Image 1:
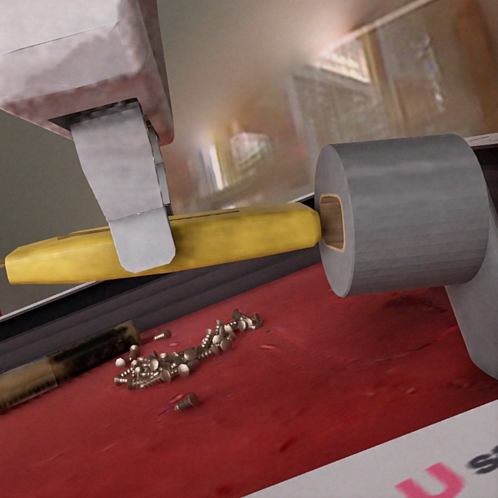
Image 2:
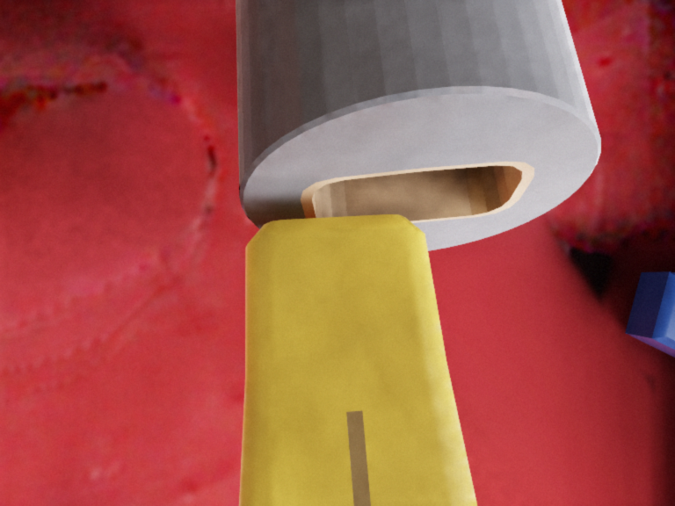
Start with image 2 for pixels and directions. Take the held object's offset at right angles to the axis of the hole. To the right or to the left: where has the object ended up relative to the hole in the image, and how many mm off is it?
To the left, 12.9 mm

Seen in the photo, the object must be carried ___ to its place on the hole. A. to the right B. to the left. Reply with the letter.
A

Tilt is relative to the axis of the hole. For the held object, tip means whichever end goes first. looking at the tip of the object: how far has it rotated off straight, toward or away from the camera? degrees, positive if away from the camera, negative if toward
-3°

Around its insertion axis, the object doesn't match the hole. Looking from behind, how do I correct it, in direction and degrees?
Counter-clockwise by 7°
